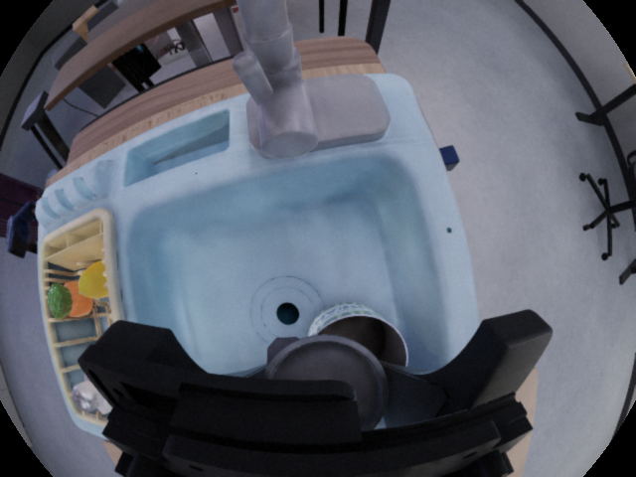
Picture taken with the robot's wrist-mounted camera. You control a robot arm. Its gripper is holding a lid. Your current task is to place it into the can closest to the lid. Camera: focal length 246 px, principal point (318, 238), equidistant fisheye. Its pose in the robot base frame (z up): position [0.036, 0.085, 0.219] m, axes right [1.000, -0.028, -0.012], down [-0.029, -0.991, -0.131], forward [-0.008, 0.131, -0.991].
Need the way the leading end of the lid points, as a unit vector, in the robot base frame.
[0.01, -0.23, -0.97]

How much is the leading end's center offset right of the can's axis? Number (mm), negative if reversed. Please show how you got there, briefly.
Leading end at (324, 392), can at (356, 365)
Gap along the axis ≈ 11.0 mm
Pushed straight in, it lands at (324, 383)
Its miss has a component of 35.5 px left
Scale that way ≈ 1.75 px/mm
Offset = 35.5 / 1.75 = 20.3 mm
Answer: -20.3

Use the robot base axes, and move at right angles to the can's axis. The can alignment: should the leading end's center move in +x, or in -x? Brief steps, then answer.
Move right ≈ 20.3 mm, along [0.99, 0.16, 0.00]
Move away from the camera ≈ -7.9 mm, along [0.16, -0.99, 0.00]
x: 20.3 × 0.99 + -7.9 × 0.16 = 18.8 mm
Answer: +x

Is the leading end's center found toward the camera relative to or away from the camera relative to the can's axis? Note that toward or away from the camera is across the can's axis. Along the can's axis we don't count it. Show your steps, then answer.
Leading end at (324, 392), can at (356, 365)
Gap along the axis ≈ 11.0 mm
Pushed straight in, it lands at (324, 383)
Its miss has a component of 11.9 px away from the camera
Scale that way ≈ 1.51 px/mm
Offset = 11.9 / 1.51 = 7.9 mm
Answer: Away

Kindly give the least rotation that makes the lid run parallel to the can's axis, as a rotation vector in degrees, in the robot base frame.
[13, 0, 0]

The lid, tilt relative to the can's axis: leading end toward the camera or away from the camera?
Away
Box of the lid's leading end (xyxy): [271, 341, 377, 437]
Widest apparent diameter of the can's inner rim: 103 px
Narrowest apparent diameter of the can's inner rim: 90 px
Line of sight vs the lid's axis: 15 deg
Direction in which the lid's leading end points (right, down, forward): [0.02, 0.35, 0.94]
